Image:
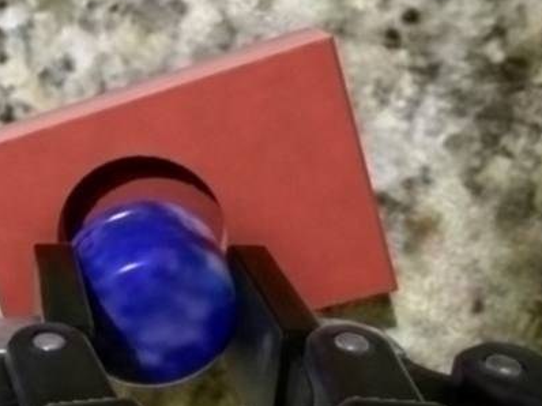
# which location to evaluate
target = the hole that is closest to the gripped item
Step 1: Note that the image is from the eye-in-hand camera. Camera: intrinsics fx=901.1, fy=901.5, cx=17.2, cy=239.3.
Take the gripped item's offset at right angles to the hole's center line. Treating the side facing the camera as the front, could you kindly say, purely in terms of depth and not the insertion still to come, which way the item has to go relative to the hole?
Toward the front
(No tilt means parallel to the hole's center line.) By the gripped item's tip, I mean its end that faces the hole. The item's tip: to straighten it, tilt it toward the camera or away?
Away, by 14°.
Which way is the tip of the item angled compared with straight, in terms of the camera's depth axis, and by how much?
Toward the camera, 14°
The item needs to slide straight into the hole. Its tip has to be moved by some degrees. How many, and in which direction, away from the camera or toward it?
14 degrees, away from the camera.
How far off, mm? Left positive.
-1.1 mm
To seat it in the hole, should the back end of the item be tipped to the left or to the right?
left
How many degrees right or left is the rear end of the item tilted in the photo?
12° right.
